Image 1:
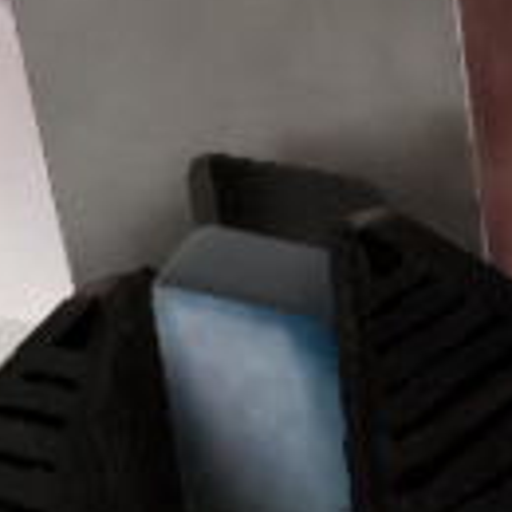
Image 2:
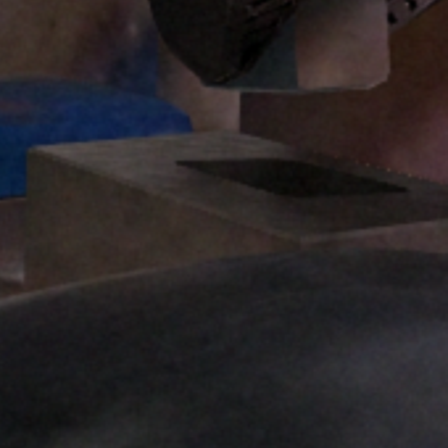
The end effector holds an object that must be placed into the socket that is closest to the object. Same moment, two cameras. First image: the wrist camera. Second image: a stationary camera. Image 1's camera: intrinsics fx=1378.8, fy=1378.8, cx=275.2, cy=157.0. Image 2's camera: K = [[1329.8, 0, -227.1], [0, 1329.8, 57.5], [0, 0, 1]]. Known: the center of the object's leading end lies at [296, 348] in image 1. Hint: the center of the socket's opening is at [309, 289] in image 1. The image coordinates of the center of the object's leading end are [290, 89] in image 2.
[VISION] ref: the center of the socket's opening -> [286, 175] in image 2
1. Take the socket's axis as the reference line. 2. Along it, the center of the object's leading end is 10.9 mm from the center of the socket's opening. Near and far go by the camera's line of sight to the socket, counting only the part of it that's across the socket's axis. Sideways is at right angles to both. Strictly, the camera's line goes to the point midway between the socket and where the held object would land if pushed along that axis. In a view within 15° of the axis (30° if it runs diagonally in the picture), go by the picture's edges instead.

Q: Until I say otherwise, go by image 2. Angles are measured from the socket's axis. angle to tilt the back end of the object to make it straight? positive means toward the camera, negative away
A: +4°
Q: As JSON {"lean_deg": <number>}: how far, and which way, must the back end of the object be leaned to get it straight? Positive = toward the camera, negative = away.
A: {"lean_deg": 4}
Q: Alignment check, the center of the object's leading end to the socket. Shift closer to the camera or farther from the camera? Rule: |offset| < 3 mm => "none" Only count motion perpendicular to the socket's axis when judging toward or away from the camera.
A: none
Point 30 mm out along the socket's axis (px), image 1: [266, 487]
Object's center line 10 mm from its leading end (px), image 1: [276, 399]
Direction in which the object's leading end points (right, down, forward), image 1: [0.15, -0.20, 0.97]
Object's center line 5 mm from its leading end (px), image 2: [288, 49]
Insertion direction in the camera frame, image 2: [0.01, 0.99, 0.13]
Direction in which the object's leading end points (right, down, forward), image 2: [0.07, 1.00, 0.03]
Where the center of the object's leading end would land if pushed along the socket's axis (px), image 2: [286, 175]
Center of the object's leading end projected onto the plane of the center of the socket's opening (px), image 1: [309, 289]
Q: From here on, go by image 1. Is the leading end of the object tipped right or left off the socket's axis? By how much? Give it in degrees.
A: 3 degrees right
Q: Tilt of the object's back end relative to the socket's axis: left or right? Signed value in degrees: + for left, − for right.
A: +3
